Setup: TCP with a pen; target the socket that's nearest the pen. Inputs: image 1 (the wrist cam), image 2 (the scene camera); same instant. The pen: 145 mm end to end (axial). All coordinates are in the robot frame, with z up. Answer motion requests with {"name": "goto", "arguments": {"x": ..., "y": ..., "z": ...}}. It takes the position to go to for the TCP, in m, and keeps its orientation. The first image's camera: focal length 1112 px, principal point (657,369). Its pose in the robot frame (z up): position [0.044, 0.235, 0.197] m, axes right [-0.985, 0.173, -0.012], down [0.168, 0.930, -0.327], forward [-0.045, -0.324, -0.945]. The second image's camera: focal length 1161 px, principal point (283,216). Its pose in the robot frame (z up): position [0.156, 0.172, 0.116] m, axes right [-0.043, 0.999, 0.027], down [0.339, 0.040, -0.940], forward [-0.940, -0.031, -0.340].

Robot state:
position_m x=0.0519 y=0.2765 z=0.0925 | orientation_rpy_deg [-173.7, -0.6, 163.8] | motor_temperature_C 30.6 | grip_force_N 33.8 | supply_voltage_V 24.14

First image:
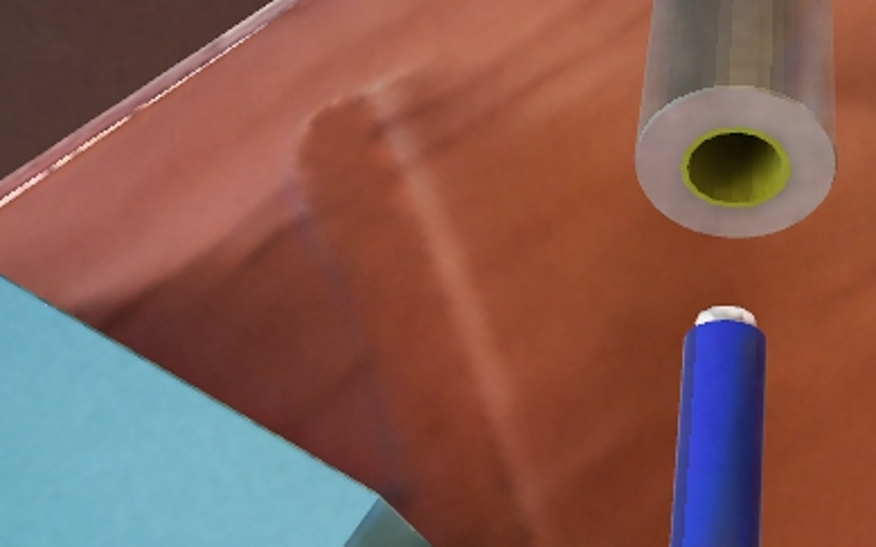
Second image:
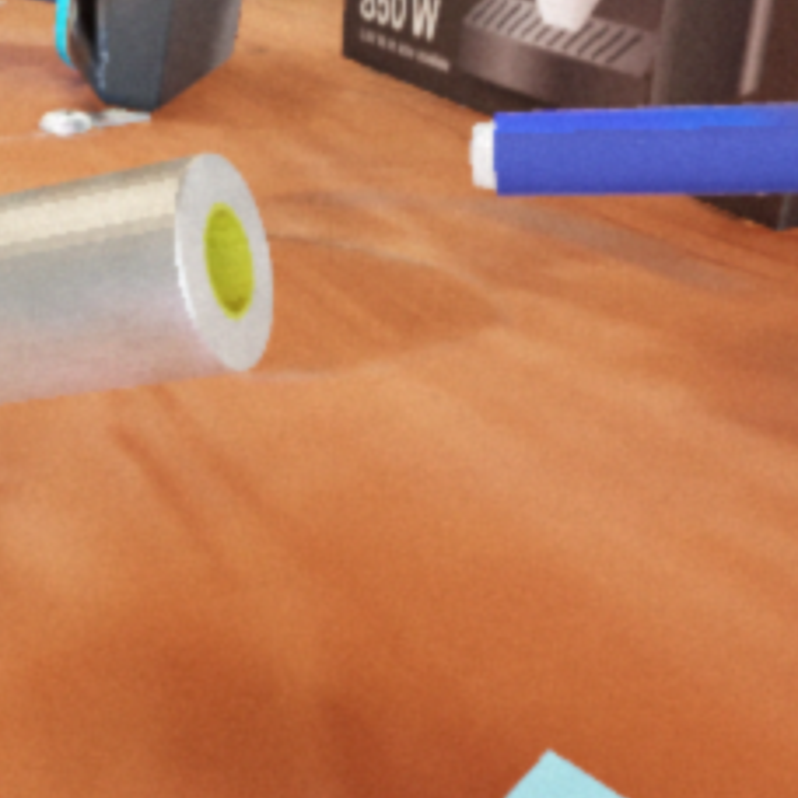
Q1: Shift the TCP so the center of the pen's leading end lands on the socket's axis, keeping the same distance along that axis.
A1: {"name": "goto", "arguments": {"x": 0.0520, "y": 0.2788, "z": 0.0852}}
